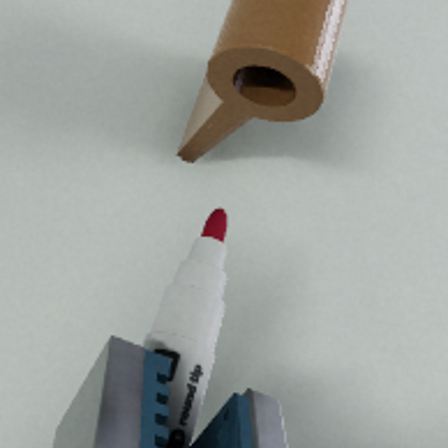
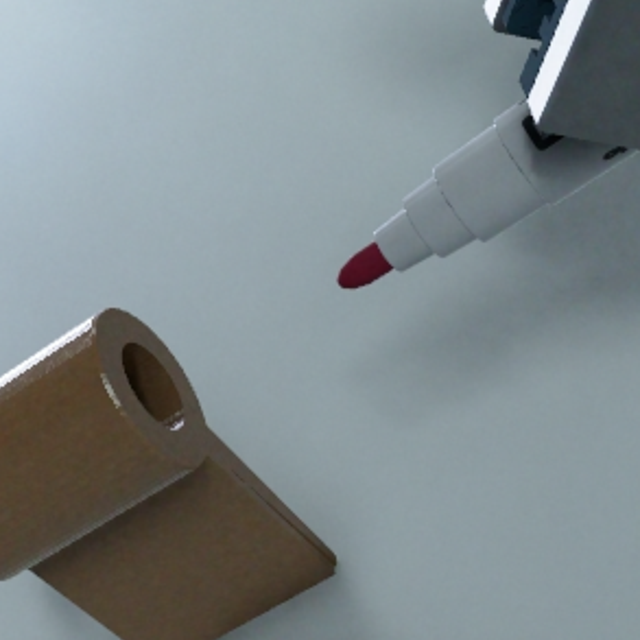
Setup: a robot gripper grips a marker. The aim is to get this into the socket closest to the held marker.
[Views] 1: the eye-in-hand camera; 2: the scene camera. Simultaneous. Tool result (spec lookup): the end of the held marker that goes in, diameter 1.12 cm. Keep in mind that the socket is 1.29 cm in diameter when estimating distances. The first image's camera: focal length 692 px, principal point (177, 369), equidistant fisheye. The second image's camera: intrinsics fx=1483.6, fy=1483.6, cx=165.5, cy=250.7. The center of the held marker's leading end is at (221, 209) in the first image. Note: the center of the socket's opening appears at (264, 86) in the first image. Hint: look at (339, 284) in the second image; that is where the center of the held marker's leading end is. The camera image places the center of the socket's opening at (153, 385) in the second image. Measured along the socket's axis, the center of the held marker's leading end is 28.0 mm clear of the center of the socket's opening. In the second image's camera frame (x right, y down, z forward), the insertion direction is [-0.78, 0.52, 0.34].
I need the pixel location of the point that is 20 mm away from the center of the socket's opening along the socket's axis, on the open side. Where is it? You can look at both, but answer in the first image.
(238, 169)
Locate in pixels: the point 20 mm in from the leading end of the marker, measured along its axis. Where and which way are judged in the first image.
(191, 309)
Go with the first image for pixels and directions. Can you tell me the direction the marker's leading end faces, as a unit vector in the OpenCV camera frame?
[0.28, -0.93, 0.23]
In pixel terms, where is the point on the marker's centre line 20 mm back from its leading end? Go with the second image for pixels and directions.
(475, 194)
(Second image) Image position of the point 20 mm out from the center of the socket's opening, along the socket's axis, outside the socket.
(278, 307)
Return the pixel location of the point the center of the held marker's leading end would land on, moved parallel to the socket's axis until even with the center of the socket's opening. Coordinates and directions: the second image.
(162, 395)
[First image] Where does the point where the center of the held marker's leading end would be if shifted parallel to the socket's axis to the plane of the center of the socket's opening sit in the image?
(259, 90)
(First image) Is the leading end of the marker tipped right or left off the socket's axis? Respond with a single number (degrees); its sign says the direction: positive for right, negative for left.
-1
